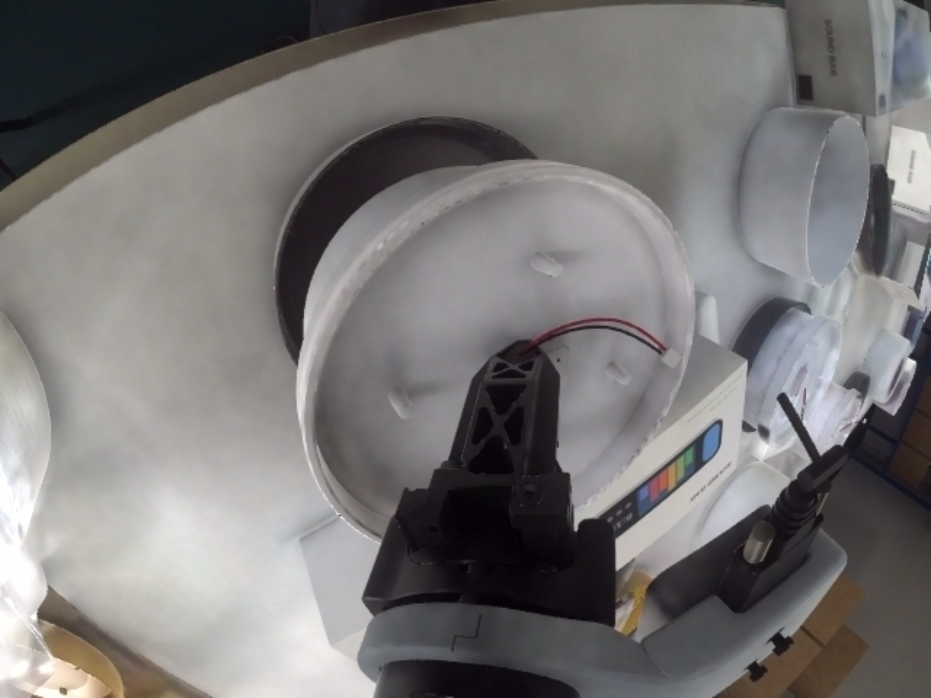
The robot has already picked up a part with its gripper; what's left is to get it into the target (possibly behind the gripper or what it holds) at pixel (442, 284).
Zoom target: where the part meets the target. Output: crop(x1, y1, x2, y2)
crop(110, 0, 660, 550)
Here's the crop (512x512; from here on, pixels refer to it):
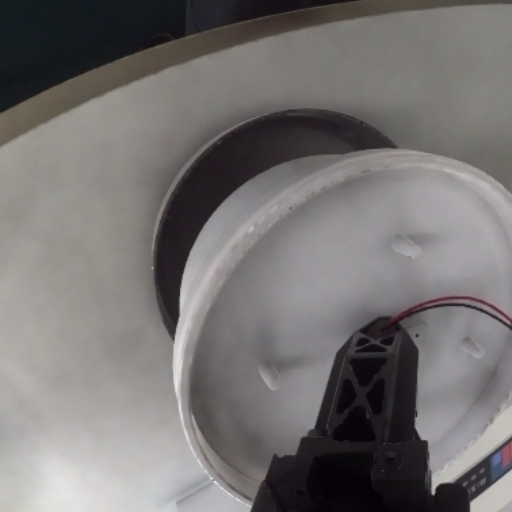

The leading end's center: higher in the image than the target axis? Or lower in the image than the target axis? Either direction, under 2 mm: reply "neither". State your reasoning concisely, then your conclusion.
Leading end at [323, 298], target at [309, 265]
Gap along the axis ≈ 22.6 mm
Pushed straight in, it lands at [307, 284]
Its miss has a component of 19.1 px down in the image
Scale that way ≈ 1.65 px/mm
Offset = 19.1 / 1.65 = 11.6 mm
=> lower

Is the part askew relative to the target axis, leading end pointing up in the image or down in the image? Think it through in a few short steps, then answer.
Leading end at [323, 298]
50 mm back along its center line: [367, 342]
If it were straight, that would be at [371, 338]
The difference has a component of 3.6 px down in the image
At about 2.0 px/mm, that's 3.6 / 2.0 = 1.8 mm
Its rear end leans asin(1.8 / 50) = 2° that way, so its leading end points up in the image
=> up

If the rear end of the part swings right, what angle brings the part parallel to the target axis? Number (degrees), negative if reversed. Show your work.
Leading end at [323, 298]
50 mm back along its center line: [367, 342]
If it were straight, that would be at [371, 338]
The difference has a component of 3.8 px left
At about 2.01 px/mm, that's 3.8 / 2.01 = 1.9 mm
Its rear end leans asin(1.9 / 50) = 2° that way, so its leading end points right
=> 2
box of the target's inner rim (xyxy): [156, 113, 429, 394]
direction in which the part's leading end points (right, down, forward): [-0.40, -0.44, 0.81]
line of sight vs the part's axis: 33°
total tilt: 3°
